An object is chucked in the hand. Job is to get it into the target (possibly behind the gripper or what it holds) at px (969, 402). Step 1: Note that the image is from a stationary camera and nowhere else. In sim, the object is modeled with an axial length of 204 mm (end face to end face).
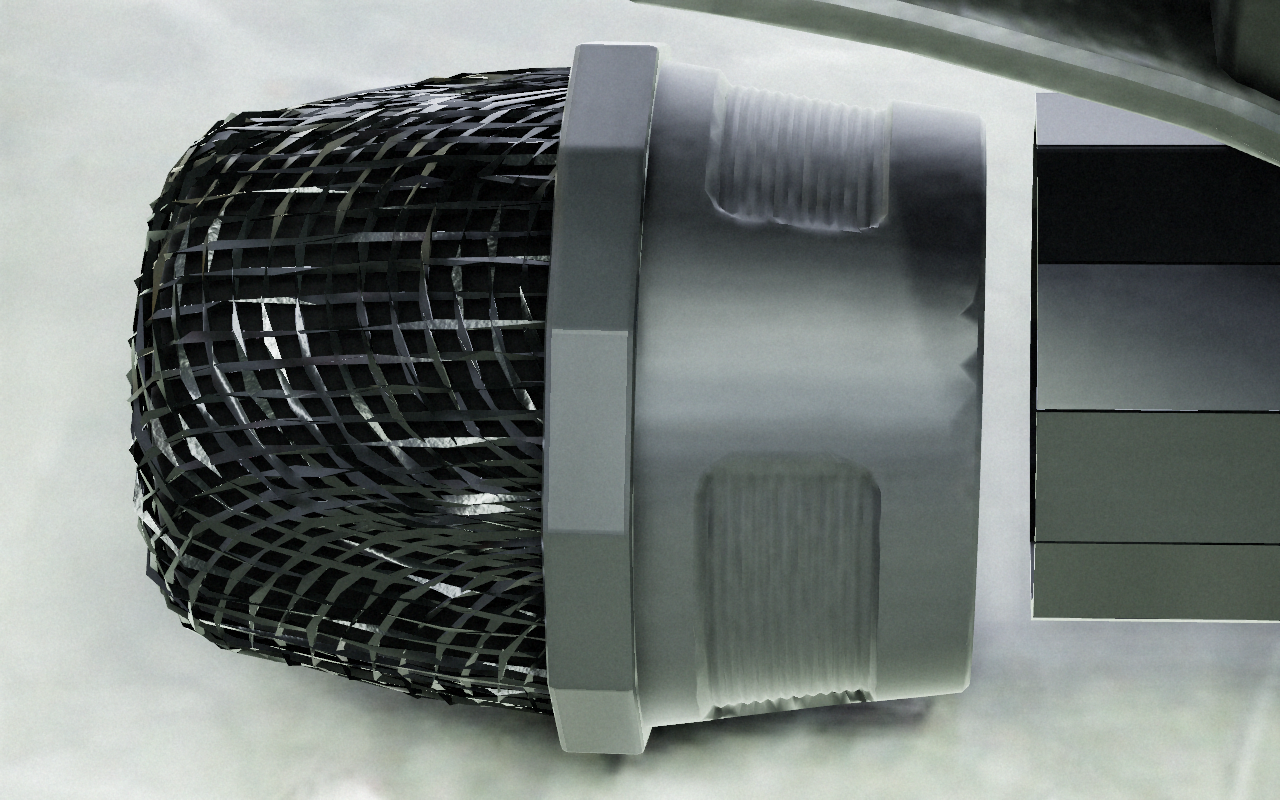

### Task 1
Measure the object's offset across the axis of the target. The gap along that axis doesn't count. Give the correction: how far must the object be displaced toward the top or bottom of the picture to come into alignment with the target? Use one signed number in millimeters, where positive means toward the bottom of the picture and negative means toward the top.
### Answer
+3.1 mm
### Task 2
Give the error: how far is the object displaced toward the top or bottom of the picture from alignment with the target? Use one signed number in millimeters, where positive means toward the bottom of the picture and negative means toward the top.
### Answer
-3.1 mm
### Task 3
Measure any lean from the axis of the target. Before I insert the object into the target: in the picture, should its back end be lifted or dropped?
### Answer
Dropped
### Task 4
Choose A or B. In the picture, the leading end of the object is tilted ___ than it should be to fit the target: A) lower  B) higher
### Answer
A
